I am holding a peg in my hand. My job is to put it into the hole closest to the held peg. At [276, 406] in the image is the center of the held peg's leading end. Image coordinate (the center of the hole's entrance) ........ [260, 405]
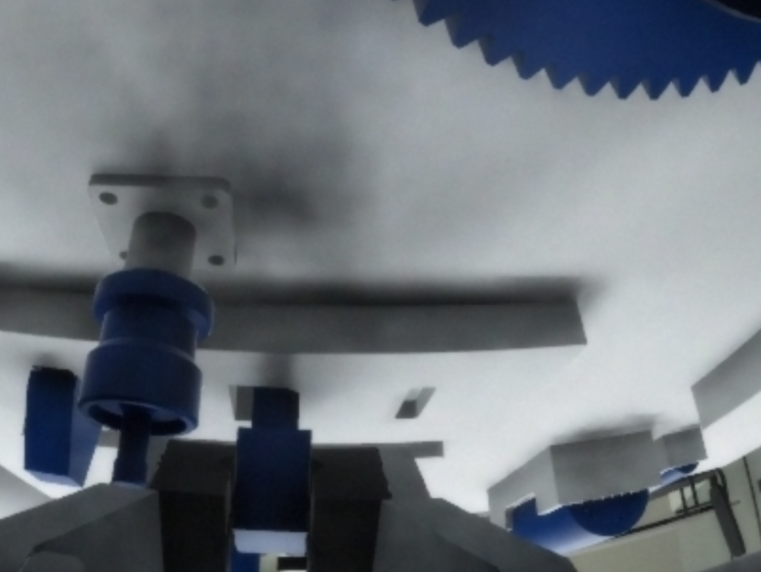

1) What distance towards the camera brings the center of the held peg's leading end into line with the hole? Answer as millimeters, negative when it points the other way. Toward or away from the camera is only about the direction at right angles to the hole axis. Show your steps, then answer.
Leading end at [276, 406], hole at [260, 405]
Gap along the axis ≈ 1.1 mm
Pushed straight in, it lands at [277, 400]
Its miss has a component of 5.6 px towards the camera
Scale that way ≈ 1.81 px/mm
Offset = 5.6 / 1.81 = 3.1 mm
Final answer: -3.1

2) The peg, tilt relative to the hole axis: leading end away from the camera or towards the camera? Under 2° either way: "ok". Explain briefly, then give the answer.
If it were straight, the peg would be seen about 70° from end-on
It's seen about 66° from end-on
Its tail end leans 70 - 66 = 4° towards the camera, so its leading end points away from the camera
Final answer: Away

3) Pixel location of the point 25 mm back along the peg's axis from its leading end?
[270, 541]

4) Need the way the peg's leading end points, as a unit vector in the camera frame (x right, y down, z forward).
[0.03, -0.67, 0.74]
